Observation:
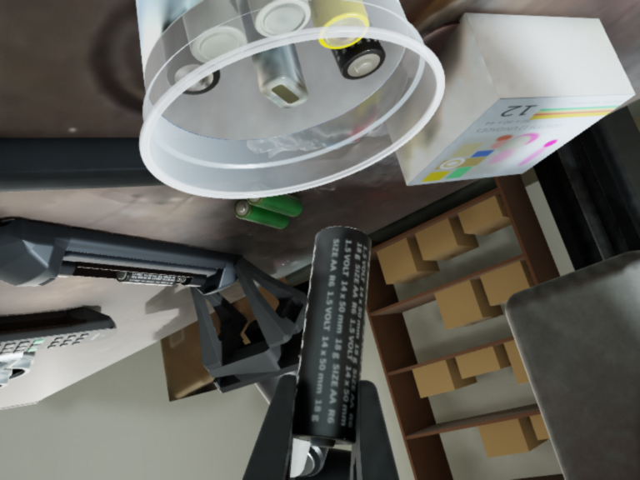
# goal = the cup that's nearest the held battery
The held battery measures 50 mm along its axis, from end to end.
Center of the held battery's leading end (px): (343, 237)
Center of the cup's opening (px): (297, 134)
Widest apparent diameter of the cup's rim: 295 px
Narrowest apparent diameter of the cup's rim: 141 px
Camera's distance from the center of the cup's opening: 15.1 cm
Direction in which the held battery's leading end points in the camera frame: [0.11, -0.89, 0.44]
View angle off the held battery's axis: 64°
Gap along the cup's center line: 31.4 mm
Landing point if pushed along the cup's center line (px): (312, 129)
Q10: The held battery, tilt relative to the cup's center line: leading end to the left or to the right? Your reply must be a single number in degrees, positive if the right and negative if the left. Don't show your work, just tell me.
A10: 20
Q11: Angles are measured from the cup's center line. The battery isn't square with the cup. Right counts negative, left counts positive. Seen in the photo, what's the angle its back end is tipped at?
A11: 20°
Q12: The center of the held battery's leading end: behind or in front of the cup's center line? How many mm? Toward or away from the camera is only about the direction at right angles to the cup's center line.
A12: 0.1 mm in front
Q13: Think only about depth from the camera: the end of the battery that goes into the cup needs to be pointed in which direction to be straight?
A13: Toward the camera
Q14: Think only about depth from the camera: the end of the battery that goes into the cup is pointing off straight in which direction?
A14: Away from the camera
